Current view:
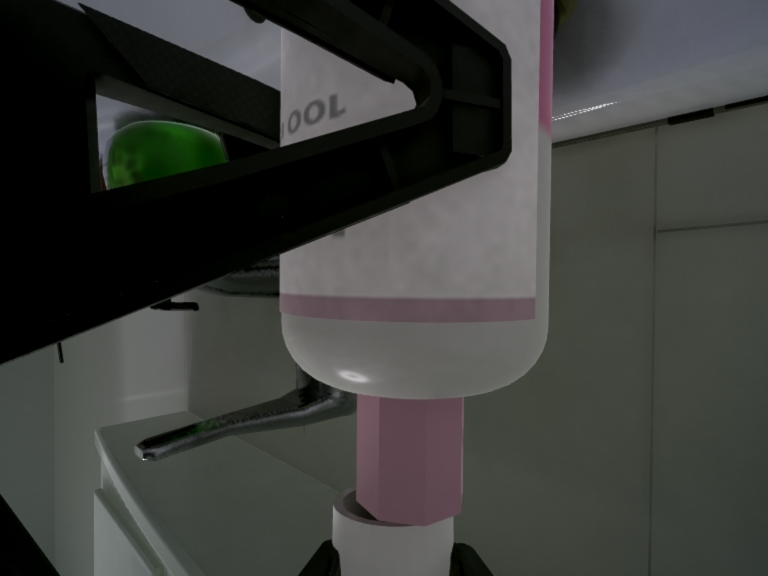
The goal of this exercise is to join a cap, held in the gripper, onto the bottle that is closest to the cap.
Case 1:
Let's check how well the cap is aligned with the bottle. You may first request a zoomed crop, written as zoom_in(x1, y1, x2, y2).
zoom_in(330, 366, 540, 576)
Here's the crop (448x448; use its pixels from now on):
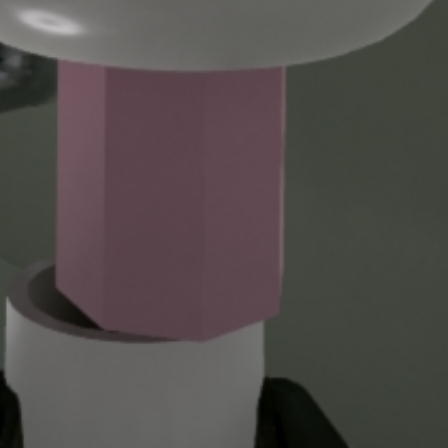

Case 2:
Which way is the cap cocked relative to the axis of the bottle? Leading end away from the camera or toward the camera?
away

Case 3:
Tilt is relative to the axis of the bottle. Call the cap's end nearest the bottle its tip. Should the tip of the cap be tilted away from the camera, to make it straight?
No

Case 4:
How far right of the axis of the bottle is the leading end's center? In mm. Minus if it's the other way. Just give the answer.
-3.3

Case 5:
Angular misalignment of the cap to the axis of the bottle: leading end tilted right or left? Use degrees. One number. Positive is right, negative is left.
-0.1

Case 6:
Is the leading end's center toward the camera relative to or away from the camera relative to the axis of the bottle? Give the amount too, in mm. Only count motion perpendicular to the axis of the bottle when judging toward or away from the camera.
away, 11.7 mm

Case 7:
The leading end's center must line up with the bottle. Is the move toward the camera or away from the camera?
toward
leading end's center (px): (134, 288)
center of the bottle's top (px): (172, 279)
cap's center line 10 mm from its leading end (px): (133, 402)
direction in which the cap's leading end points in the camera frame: [0.01, -0.99, 0.11]
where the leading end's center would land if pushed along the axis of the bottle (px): (135, 217)
